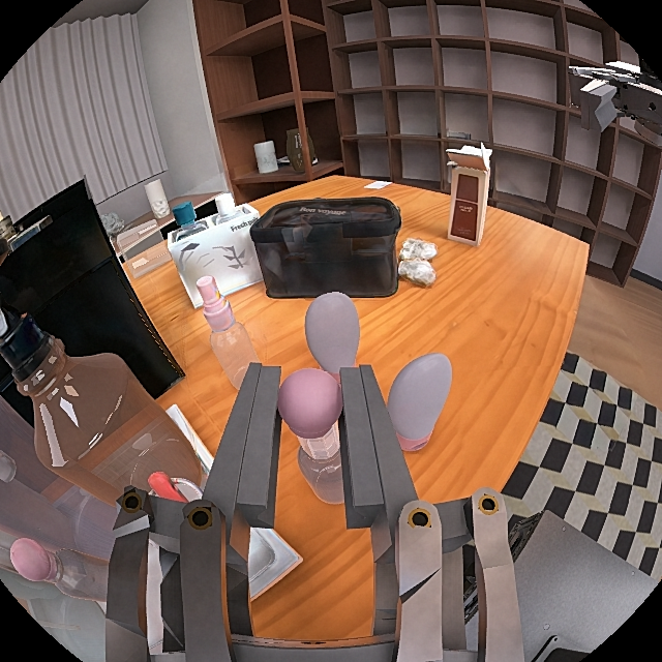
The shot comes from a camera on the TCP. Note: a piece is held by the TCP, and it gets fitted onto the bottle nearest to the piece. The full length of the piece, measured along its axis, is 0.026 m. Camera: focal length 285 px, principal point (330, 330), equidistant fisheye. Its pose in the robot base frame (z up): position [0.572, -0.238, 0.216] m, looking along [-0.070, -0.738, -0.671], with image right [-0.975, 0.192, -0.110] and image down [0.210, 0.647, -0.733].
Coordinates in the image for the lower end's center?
(309, 419)
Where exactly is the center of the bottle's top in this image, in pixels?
(314, 422)
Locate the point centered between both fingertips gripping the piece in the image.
(310, 389)
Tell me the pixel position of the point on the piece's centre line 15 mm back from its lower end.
(310, 397)
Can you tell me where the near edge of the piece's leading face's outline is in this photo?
(316, 438)
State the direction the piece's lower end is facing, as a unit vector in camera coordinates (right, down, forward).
[-0.06, 0.78, 0.62]
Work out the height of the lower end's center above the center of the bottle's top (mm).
2.7
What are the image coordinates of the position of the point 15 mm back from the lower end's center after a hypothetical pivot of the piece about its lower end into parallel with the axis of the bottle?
(303, 399)
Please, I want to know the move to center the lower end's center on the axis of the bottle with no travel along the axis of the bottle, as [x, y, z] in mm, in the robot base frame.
[-1.6, 0.3, 0.0]
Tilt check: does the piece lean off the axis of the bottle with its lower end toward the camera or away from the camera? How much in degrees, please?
0.7° toward
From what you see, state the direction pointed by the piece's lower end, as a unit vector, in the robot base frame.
[0.18, 0.03, -0.98]
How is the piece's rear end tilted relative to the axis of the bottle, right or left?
right
